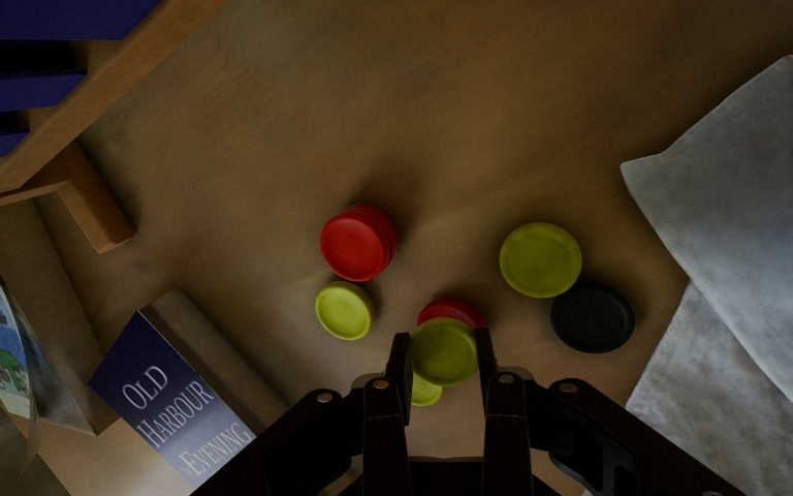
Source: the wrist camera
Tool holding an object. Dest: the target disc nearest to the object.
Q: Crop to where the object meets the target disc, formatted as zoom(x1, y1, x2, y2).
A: zoom(390, 280, 530, 420)
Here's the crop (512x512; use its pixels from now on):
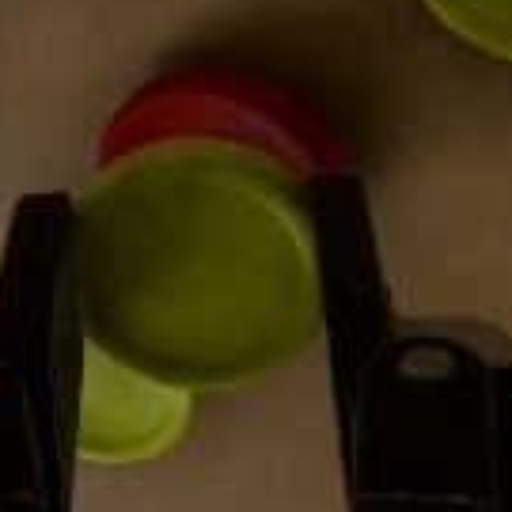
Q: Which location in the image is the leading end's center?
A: (196,252)
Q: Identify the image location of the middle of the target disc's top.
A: (214,195)
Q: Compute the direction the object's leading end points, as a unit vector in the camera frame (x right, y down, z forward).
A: [0.08, -0.32, 0.94]
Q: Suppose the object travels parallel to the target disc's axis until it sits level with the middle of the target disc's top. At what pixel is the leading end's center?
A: (222,197)
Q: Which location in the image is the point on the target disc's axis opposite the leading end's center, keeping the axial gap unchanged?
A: (189,250)
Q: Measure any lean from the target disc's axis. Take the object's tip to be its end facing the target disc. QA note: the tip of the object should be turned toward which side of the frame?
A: Right
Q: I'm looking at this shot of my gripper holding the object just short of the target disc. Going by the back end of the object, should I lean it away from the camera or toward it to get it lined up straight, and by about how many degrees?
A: Away from the camera, 10°
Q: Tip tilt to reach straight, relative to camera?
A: 10° toward the camera.
